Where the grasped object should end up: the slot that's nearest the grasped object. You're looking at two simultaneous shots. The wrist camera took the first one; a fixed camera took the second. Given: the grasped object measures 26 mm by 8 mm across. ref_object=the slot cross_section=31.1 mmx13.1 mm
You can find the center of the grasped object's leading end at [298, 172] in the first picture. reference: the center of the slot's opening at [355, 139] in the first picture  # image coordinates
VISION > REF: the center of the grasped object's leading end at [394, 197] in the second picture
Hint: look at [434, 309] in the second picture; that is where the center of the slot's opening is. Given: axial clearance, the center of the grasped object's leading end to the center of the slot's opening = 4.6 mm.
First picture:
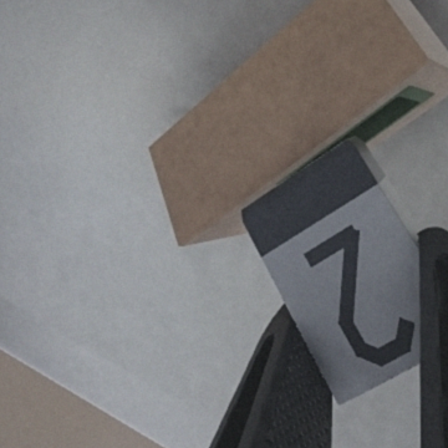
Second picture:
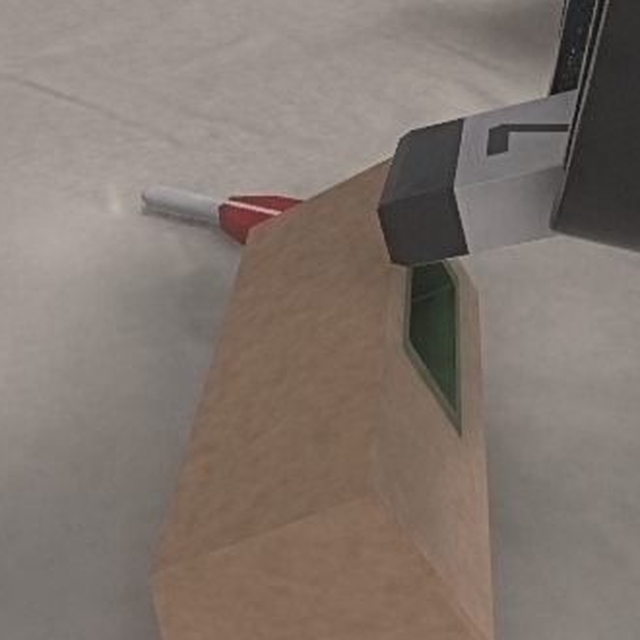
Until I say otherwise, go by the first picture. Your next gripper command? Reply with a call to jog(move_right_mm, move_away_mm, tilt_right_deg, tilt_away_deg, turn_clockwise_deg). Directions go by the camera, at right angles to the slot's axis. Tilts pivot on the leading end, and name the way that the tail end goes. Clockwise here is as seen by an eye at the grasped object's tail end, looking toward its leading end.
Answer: jog(13.4, 15.2, -4, -13, -8)
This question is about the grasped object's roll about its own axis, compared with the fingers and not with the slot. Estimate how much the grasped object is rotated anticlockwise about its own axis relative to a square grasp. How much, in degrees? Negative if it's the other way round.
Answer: -7.2
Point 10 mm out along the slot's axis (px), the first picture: [378, 180]
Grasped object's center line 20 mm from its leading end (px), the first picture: [357, 273]
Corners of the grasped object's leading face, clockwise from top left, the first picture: [237, 211], [348, 137], [358, 133], [255, 202]
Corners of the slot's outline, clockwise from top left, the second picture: [414, 215], [454, 284], [456, 414], [408, 340]
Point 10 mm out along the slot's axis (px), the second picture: [501, 280]
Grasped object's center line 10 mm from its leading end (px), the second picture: [475, 179]
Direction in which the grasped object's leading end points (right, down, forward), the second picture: [-0.95, 0.16, 0.28]
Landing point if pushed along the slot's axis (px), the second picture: [361, 213]
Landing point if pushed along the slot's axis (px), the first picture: [288, 150]
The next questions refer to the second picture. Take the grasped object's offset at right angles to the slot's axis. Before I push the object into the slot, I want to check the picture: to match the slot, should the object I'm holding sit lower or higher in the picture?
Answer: lower
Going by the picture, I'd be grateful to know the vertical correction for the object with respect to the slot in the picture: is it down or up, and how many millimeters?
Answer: Down, 15.1 mm
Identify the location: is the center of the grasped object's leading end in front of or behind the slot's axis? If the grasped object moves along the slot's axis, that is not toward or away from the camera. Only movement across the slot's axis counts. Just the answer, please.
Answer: In front
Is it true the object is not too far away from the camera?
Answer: Yes
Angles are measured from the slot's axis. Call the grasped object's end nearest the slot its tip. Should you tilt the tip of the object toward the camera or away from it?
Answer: away
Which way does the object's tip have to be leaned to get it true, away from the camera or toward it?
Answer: Away
